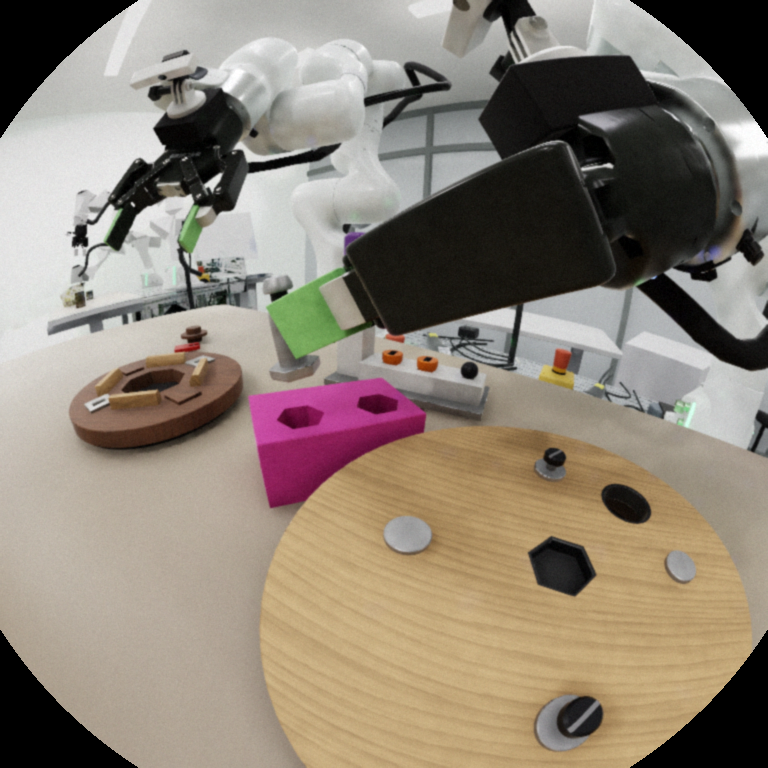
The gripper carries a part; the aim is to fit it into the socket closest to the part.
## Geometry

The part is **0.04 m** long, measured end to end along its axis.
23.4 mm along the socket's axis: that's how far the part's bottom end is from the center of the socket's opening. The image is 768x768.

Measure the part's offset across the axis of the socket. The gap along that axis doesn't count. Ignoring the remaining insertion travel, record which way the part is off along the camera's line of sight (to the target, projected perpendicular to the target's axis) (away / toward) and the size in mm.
Toward, 5.7 mm

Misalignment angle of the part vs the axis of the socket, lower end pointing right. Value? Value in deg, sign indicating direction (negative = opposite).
11

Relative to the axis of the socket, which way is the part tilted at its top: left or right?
Left

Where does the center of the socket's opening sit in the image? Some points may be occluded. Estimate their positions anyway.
(300, 416)

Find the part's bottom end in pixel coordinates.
(296, 373)

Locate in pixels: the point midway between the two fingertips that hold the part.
(282, 335)

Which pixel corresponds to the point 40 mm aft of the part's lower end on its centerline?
(275, 277)

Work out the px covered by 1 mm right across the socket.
2.1

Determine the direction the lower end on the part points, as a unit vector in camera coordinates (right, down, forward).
[0.14, 0.91, 0.39]

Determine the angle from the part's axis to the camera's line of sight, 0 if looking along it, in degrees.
72°

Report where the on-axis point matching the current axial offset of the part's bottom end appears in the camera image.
(297, 368)

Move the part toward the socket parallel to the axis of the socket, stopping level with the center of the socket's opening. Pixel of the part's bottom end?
(300, 422)
